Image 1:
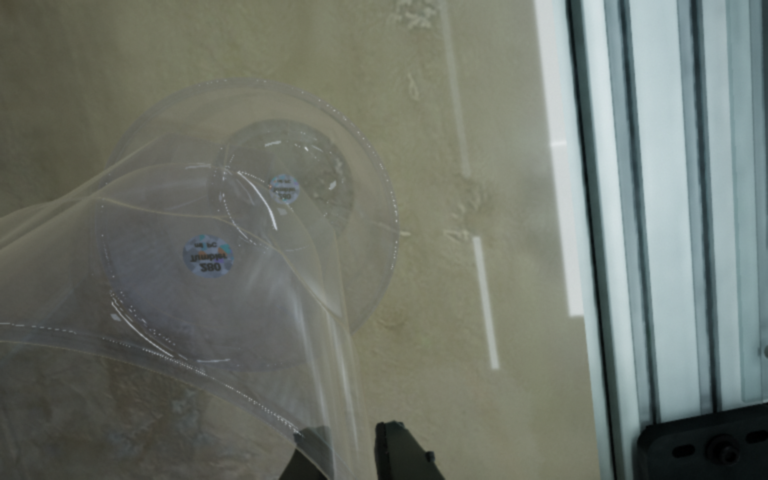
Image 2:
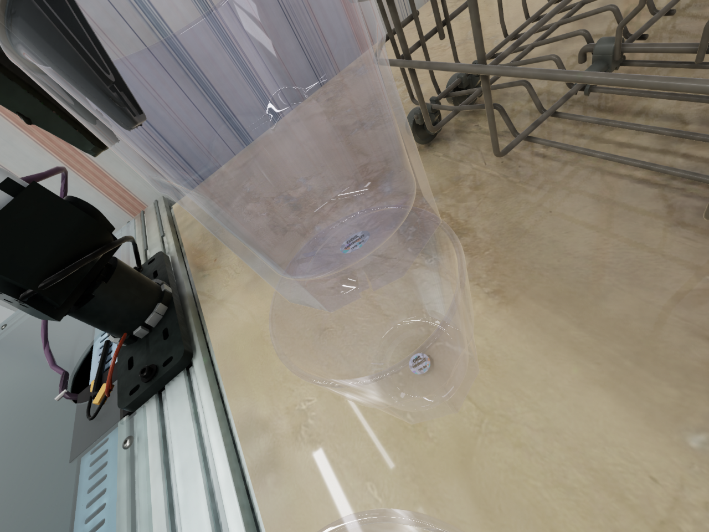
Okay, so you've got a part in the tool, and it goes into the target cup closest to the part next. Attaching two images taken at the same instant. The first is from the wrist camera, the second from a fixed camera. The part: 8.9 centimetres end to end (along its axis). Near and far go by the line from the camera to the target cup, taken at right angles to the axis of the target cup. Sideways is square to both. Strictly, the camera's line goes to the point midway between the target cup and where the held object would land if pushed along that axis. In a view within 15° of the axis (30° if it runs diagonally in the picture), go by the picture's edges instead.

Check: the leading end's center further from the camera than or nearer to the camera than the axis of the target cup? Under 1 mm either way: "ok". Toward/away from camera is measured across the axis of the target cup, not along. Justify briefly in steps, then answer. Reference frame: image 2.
Image 2: leading end at (359, 248), target cup at (356, 280)
Image 1: leading end at (210, 250), target cup at (248, 233)
Let g be the gap along the axis, d the offset away from image 2's camera, and s the offset to the right in image 2
s ≈ 7.9 mm
In image 2 it looks 8.8 mm out along the axis: 0.7 g + 0.72 d - 0.03 s = 8.8
In image 1 it looks -4.8 mm across the axis (right is positive): 0.67 d - 0.75 s = -4.8
Solving: g = 11.2 mm, d = 1.7 mm
Final answer: Further
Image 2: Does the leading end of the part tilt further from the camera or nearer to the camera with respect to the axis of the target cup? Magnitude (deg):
Nearer, 15°
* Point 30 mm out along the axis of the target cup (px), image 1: (226, 261)
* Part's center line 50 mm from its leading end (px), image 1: (152, 382)
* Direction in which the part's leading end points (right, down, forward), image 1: [-0.04, -0.46, 0.89]
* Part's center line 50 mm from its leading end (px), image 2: (276, 123)
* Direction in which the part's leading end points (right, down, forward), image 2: [0.50, 0.72, 0.48]
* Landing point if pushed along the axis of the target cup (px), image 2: (370, 265)
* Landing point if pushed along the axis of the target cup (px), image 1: (220, 240)
